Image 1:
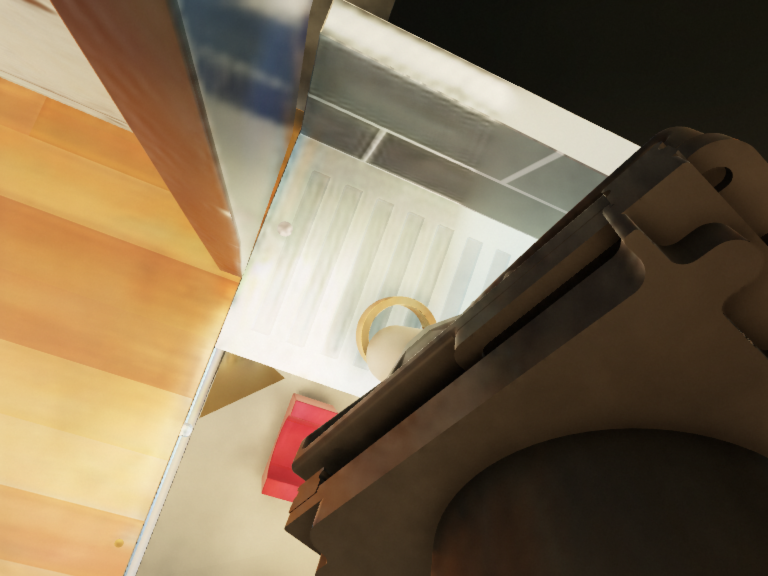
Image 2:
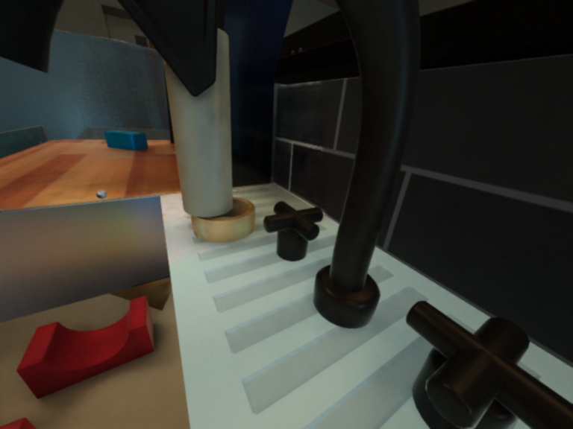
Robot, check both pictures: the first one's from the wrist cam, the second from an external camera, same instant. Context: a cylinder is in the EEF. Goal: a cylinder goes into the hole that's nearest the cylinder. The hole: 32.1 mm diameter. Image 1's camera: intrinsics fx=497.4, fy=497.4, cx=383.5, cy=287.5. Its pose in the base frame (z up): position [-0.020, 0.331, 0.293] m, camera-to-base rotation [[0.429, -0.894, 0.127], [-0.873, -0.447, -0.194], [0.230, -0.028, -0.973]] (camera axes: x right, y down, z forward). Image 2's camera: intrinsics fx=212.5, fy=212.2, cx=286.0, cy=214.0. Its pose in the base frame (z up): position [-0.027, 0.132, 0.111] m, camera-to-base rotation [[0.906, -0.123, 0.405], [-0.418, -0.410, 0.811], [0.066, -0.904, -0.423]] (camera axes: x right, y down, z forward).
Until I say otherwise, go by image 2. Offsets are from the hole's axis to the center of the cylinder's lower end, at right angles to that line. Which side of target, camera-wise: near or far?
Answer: Near.
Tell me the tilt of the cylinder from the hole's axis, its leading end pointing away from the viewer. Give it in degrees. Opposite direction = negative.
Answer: +1
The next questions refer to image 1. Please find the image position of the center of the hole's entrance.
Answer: (400, 337)
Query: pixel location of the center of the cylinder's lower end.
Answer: (394, 354)
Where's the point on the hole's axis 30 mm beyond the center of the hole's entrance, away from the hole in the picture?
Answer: (418, 341)
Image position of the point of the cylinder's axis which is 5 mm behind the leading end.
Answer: (397, 356)
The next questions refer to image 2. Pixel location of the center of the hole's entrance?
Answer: (223, 207)
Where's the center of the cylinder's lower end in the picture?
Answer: (209, 207)
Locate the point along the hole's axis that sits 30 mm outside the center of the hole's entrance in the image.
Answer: (221, 161)
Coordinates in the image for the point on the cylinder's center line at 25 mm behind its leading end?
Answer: (205, 168)
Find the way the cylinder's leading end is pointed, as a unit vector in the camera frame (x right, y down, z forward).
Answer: [-0.09, 0.89, 0.44]
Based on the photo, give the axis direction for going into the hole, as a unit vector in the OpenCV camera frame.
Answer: [-0.07, 0.90, 0.42]
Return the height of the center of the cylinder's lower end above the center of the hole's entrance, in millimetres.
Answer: 1 mm
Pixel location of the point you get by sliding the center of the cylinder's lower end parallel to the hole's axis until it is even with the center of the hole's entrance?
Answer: (209, 209)
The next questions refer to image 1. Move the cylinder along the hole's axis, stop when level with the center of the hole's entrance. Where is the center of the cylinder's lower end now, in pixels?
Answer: (394, 354)
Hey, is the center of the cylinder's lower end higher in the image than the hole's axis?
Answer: No
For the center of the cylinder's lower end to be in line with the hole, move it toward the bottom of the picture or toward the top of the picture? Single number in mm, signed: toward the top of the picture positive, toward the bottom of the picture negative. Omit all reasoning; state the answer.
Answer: +9
